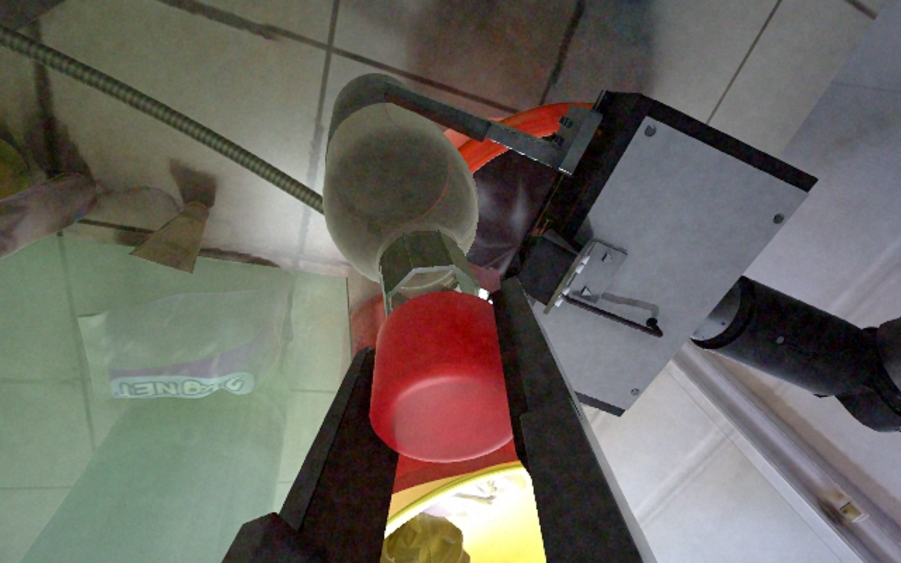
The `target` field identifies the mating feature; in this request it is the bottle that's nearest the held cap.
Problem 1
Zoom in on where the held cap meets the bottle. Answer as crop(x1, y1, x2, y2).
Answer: crop(350, 270, 590, 510)
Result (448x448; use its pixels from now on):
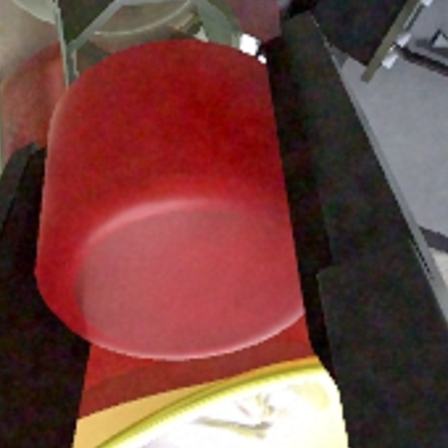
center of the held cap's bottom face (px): [175, 129]
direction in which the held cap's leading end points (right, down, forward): [-0.08, -0.58, 0.81]
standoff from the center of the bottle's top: 11 mm
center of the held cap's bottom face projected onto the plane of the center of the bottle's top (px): [158, 77]
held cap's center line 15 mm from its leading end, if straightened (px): [203, 217]

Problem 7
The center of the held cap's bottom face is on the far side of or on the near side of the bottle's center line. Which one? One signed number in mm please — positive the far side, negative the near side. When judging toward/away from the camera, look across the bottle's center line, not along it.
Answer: +2

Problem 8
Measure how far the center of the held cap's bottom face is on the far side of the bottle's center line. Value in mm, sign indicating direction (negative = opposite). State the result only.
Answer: +2

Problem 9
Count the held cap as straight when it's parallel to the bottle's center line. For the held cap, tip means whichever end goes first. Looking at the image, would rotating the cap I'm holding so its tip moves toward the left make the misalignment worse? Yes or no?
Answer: No

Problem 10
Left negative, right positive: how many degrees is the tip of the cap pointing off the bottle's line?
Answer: 9°

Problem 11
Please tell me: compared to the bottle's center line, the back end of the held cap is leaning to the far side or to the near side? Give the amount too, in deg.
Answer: far side, 1°
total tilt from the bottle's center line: 9°
